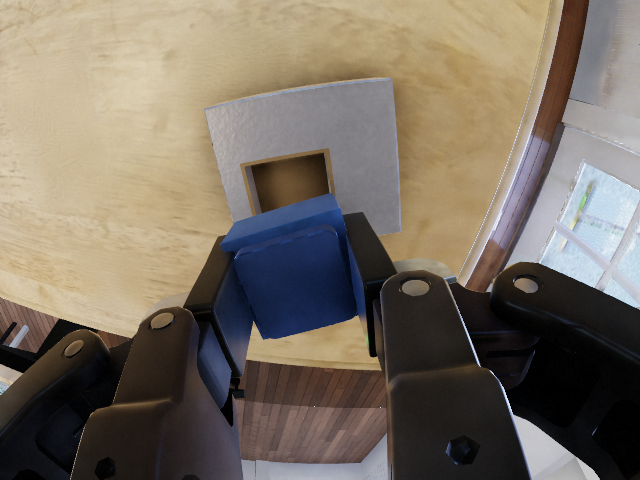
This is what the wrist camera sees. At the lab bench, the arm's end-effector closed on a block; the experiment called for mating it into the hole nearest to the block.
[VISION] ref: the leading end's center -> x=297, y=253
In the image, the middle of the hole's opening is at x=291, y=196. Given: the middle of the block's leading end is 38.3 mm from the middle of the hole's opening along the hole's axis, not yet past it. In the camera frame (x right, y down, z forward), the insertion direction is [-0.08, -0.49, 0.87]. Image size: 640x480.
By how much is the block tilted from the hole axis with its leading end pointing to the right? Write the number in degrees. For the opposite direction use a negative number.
1

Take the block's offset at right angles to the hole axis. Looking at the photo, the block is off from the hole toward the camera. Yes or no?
No

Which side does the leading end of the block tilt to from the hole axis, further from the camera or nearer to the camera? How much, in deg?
9° further

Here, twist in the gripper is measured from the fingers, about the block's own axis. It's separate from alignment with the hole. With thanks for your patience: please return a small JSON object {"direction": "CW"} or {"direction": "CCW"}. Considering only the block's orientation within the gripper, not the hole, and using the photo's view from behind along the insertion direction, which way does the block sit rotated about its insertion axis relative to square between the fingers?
{"direction": "CCW"}

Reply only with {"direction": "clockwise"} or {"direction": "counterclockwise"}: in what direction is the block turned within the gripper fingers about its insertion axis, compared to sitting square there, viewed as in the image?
{"direction": "counterclockwise"}

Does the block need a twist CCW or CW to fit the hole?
It needs a 7° twist CW.

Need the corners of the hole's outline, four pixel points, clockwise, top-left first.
x=244, y=166, x=325, y=152, x=335, y=225, x=261, y=237

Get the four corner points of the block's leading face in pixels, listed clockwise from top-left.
x=234, y=221, x=332, y=191, x=357, y=281, x=268, y=306

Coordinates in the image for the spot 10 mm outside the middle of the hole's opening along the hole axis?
x=291, y=206

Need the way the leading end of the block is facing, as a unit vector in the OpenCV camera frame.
[-0.06, -0.35, 0.94]

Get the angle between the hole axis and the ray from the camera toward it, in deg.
21

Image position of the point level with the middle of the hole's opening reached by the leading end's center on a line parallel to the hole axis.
x=296, y=206

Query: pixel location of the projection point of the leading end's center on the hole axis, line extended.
x=291, y=241

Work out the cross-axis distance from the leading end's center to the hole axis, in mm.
5
